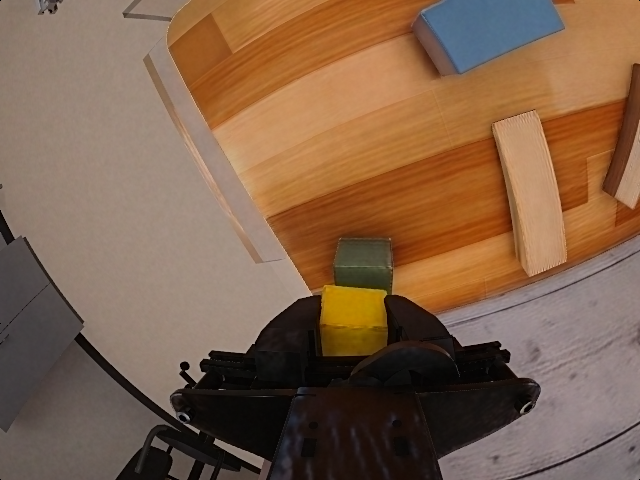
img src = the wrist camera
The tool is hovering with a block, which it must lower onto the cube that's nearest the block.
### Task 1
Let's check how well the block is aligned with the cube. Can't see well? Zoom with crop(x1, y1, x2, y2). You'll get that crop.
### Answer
crop(280, 220, 450, 390)
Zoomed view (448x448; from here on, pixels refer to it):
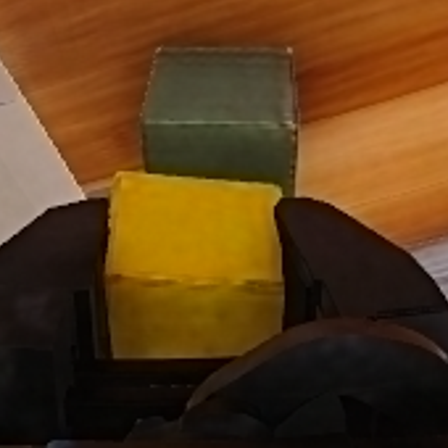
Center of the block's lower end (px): (188, 242)
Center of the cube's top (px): (219, 183)
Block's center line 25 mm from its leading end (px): (190, 338)
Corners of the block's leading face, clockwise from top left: (114, 167), (281, 181), (253, 307), (104, 295)
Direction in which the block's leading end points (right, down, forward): [0.08, -0.37, 0.93]
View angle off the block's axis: 36 degrees
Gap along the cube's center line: 1.60 cm
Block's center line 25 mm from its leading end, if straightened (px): (174, 354)
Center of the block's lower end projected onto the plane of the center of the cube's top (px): (195, 185)
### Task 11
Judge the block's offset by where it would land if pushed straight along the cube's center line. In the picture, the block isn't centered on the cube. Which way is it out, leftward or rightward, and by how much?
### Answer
Leftward, 4.7 mm
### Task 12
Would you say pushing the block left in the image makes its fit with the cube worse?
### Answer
Yes
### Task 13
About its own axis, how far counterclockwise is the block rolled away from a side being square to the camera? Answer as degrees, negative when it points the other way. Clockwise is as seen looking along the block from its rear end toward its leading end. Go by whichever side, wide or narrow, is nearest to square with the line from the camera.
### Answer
-8
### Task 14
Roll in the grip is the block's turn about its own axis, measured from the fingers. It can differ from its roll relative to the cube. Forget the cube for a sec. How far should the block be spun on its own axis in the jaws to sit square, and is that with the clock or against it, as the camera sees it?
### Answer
9 degrees against the clock
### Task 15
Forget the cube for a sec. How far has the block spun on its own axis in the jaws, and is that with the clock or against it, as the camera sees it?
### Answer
9 degrees with the clock
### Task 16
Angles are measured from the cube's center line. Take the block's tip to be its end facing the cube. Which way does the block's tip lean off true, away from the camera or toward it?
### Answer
Away
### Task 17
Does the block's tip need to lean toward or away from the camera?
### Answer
It needs to lean toward the camera.
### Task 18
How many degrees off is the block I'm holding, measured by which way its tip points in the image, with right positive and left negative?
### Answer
-5°
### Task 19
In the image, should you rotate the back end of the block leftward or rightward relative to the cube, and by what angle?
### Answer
Leftward, 5°
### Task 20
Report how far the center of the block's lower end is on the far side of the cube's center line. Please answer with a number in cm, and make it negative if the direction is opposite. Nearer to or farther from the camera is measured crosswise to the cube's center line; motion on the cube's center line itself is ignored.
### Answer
+0.10
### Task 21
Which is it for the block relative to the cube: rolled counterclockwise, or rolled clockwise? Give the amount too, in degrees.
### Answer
Clockwise, 9 degrees
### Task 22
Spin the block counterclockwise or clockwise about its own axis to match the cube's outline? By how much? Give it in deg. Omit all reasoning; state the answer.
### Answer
Counterclockwise, 9 degrees
